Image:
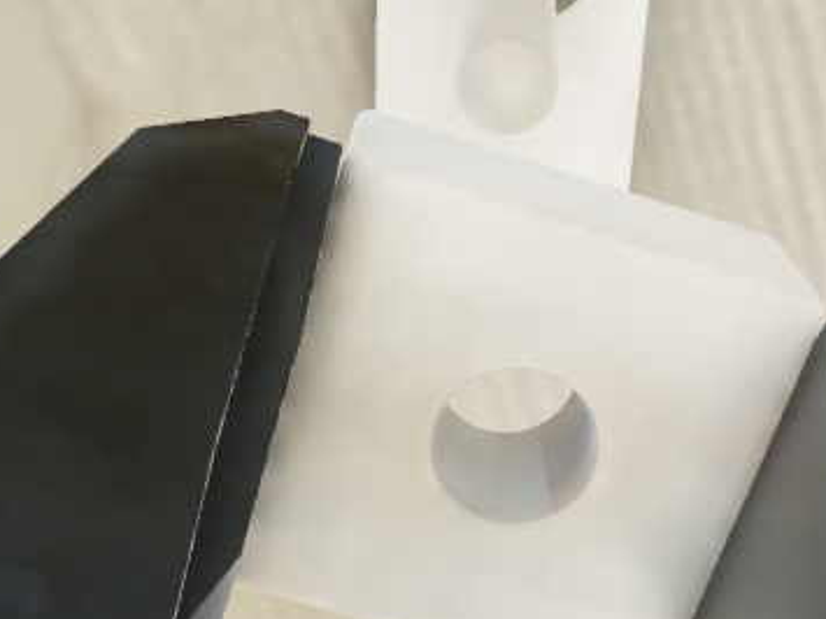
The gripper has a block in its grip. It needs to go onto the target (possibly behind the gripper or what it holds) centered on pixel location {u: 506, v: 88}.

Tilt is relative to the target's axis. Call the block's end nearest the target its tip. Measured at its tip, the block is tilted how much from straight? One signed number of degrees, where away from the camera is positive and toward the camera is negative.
+12.3°
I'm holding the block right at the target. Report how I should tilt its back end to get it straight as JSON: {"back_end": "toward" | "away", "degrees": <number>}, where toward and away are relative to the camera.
{"back_end": "away", "degrees": 12.3}
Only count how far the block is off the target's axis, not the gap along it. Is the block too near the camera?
No
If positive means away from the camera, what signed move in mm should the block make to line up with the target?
-7.1 mm
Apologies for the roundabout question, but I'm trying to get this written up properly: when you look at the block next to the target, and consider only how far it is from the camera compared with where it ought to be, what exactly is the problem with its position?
It's too far from the camera
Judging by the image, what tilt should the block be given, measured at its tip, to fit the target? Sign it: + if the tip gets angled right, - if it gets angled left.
2.5°
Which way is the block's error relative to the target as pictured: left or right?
Right
